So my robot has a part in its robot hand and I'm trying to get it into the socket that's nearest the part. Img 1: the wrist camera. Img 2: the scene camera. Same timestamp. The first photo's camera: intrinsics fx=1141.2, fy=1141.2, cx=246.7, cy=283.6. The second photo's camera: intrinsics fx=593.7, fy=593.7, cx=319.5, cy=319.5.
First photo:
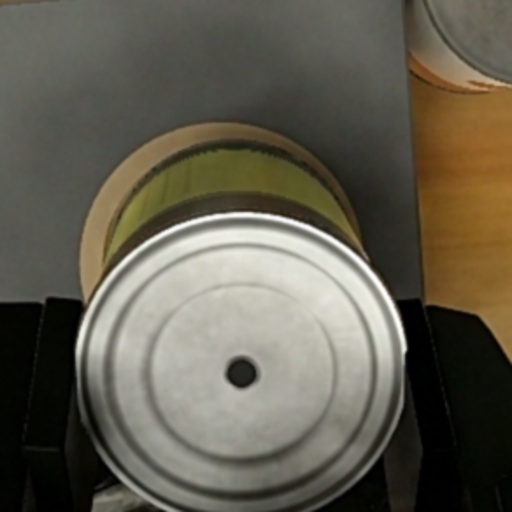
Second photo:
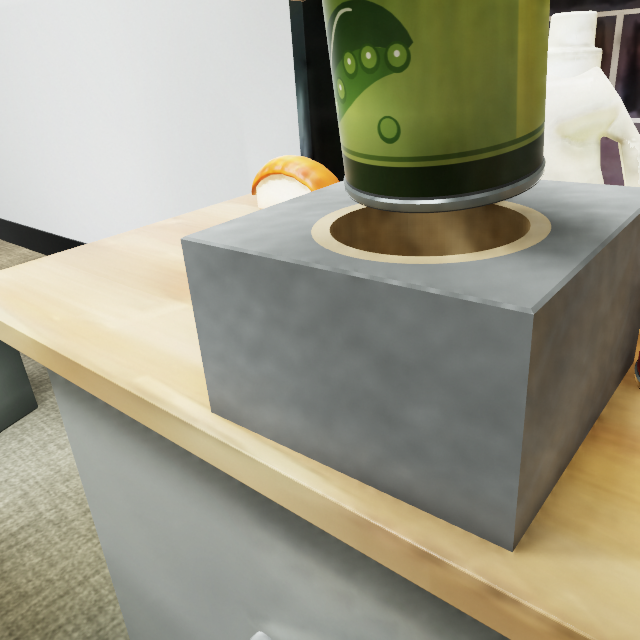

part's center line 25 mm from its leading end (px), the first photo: (235, 297)
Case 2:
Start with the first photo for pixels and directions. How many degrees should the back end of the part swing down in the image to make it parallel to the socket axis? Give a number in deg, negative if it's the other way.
-7.3
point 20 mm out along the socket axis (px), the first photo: (221, 280)
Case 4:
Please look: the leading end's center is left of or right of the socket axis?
right
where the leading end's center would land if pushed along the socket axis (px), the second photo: (440, 222)
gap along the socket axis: 10.6 mm
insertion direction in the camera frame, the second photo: [0.07, 0.90, 0.42]
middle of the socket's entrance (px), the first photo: (222, 265)
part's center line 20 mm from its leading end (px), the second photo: (436, 82)
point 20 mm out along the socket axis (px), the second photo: (427, 133)
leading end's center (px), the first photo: (232, 258)
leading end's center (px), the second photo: (441, 175)
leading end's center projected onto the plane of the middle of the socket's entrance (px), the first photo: (232, 251)
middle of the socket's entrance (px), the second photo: (427, 223)
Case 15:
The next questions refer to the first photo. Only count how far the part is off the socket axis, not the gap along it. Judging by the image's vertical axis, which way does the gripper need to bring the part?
Down
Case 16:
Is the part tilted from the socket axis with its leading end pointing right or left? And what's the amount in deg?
left, 0.8 deg
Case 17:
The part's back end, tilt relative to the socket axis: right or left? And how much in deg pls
right, 0.8 deg
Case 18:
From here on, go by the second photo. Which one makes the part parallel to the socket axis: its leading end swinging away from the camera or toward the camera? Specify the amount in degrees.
toward, 6.5 deg
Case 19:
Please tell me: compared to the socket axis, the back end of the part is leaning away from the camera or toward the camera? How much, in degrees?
toward, 6.5 deg
